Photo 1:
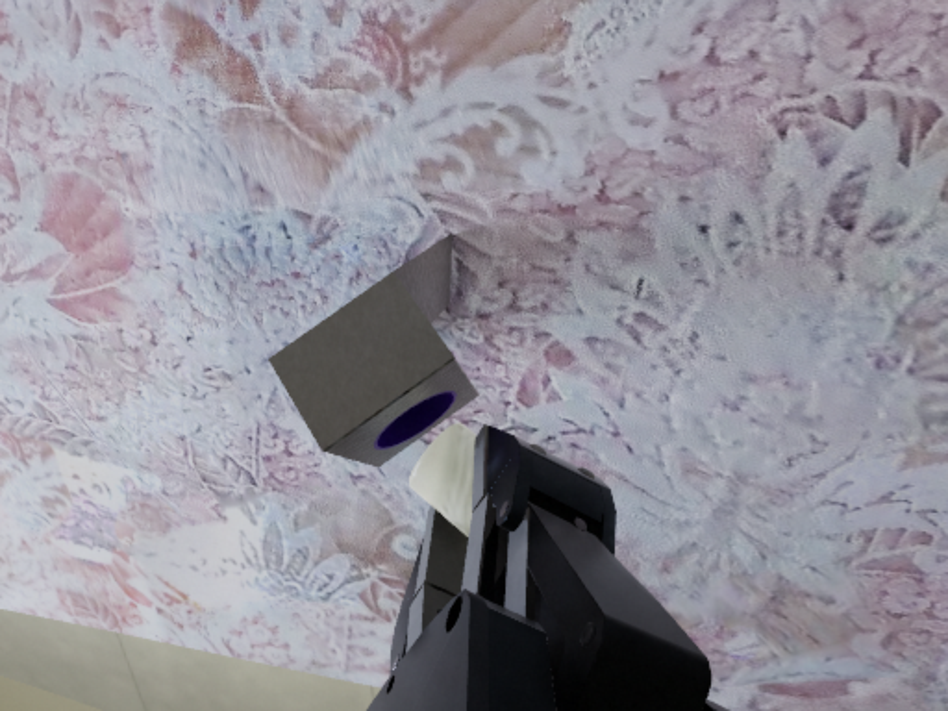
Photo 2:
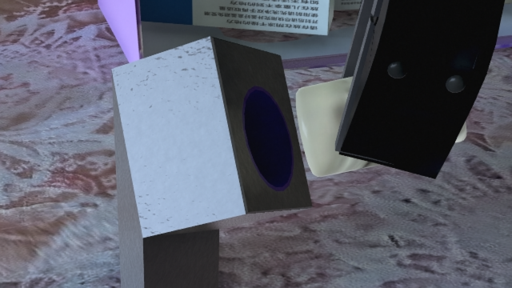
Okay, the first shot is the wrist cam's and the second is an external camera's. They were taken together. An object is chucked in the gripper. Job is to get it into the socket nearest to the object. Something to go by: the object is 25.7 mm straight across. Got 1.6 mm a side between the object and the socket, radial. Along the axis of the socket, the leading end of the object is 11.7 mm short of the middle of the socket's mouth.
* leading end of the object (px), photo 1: x=433, y=452
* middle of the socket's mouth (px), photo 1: x=416, y=420
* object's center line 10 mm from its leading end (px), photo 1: x=457, y=472
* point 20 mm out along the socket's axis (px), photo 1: x=450, y=471
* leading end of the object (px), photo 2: x=304, y=133
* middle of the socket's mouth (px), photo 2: x=269, y=138
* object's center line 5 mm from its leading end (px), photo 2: x=321, y=130
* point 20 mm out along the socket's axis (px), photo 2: x=331, y=121
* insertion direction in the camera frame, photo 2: [-0.88, 0.23, 0.42]
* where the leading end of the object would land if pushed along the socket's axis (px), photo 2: x=268, y=143
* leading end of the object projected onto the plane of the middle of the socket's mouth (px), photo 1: x=414, y=423
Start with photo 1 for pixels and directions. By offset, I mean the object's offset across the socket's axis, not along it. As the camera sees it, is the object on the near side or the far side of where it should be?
the far side
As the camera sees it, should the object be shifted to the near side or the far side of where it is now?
the near side
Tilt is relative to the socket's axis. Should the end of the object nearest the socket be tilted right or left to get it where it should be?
right
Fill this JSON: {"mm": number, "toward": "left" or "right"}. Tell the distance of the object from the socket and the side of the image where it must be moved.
{"mm": 0.9, "toward": "right"}
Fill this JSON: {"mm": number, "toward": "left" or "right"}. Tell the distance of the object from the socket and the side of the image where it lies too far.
{"mm": 0.9, "toward": "left"}
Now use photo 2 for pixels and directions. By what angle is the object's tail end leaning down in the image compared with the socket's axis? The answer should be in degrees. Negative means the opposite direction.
+3
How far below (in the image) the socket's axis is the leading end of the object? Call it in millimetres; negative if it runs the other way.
+1.3
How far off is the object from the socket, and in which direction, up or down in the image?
1.3 mm down
